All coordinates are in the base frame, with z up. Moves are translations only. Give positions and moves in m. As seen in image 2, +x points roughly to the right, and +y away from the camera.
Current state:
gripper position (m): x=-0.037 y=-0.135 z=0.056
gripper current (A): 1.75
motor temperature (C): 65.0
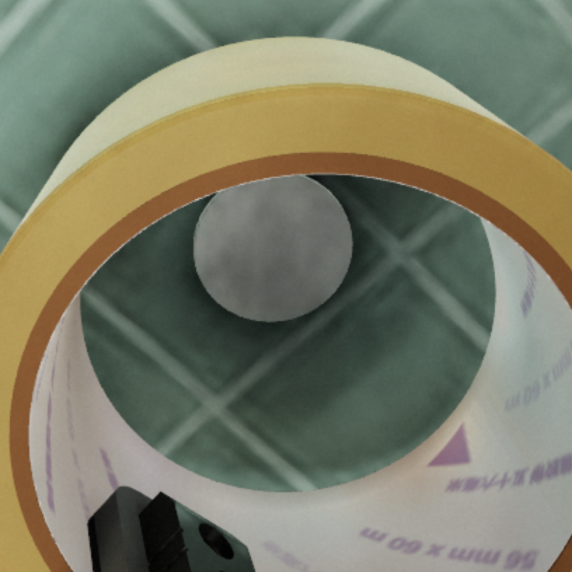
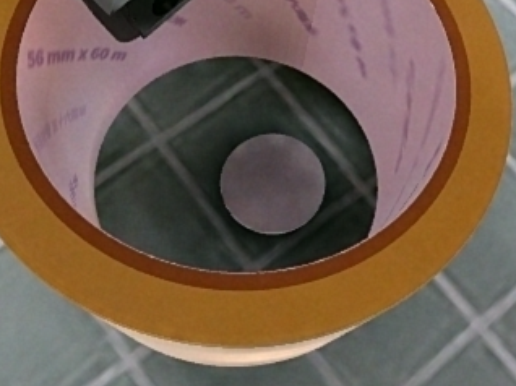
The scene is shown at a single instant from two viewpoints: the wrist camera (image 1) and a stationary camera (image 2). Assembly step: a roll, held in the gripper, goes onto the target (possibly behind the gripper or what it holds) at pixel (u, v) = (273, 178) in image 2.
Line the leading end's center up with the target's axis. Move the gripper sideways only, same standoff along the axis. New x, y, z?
x=-0.028 y=-0.133 z=0.056
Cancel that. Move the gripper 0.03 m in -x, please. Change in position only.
x=-0.030 y=0.000 z=0.000
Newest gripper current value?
1.75 A
